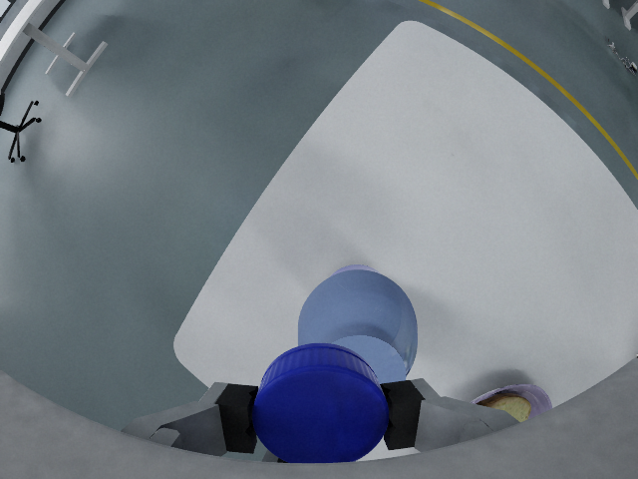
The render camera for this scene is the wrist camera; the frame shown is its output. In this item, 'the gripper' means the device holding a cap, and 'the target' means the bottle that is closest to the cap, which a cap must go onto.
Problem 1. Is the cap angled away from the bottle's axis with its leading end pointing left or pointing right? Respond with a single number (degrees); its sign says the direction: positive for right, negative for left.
-8

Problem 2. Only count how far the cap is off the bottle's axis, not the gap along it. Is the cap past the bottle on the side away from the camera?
Yes

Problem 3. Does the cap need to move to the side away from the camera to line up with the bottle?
No

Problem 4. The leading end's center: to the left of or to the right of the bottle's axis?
left

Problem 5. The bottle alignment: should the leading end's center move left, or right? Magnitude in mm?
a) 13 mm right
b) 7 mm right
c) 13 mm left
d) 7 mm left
a

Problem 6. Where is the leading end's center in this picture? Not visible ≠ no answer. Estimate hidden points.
[319, 395]

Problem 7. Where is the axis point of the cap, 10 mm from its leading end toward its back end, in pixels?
[320, 411]

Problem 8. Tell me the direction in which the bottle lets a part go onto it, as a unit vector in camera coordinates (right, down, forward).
[0.12, 0.07, 0.99]

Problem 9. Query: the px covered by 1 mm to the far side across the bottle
2.4

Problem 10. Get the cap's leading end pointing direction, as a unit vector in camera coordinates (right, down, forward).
[-0.01, 0.04, 1.00]

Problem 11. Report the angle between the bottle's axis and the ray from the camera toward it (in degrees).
25

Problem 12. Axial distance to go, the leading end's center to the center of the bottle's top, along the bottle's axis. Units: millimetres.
9 mm

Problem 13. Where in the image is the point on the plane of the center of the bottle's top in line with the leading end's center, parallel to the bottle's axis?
[322, 384]
